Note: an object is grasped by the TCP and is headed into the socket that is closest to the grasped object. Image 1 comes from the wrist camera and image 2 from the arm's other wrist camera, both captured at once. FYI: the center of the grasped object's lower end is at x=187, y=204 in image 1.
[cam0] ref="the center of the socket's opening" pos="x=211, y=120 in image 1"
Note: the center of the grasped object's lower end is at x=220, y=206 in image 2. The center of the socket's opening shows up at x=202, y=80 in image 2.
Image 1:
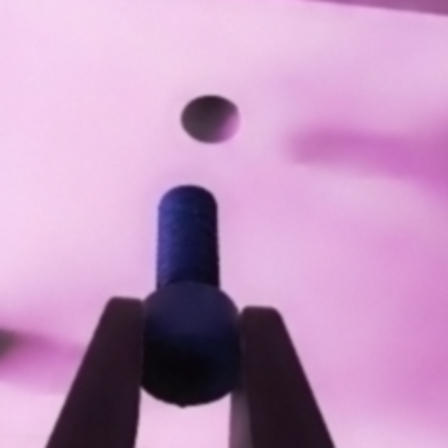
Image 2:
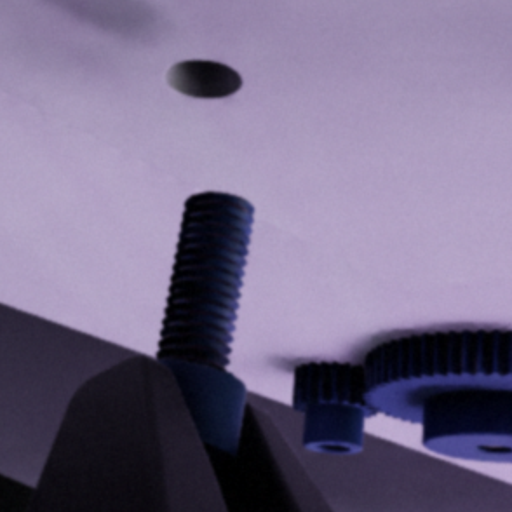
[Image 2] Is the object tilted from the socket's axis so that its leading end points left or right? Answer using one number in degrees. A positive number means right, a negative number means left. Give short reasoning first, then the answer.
Leading end at x=220, y=206
20 mm back along its center line: x=189, y=377
If it were straight, that would be at x=203, y=380
The difference has a component of 14.0 px left
At about 9.44 px/mm, that's 14.0 / 9.44 = 1.5 mm
Its rear end leans asin(1.5 / 20) = 4° that way, so its leading end points right
=> 4

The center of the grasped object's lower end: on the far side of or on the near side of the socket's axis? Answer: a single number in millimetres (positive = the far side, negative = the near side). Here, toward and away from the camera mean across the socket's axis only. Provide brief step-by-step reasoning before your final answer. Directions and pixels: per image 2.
Image 2: leading end at x=220, y=206, socket at x=202, y=80
Image 1: leading end at x=187, y=204, socket at x=211, y=120
Let g be the gap along the axis, d the offset away from image 2's camera, and s the offset to the right in image 2
s ≈ 3.4 mm
In image 2 it looks 13.5 mm out along the axis: 0.88 g + 0.48 d - 0.01 s = 13.5
In image 1 it looks 11.6 mm out along the axis: 0.63 g - 0.59 d + 0.51 s = 11.6
Solving: g = 15.5 mm, d = -0.2 mm
=> -0.2
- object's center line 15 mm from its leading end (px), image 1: x=188, y=286
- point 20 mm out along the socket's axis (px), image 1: x=204, y=216
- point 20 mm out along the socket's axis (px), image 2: x=185, y=241
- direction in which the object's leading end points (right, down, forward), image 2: [0.19, -0.93, 0.31]
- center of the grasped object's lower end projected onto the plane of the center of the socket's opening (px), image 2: x=232, y=82
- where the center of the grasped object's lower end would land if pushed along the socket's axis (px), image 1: x=194, y=131
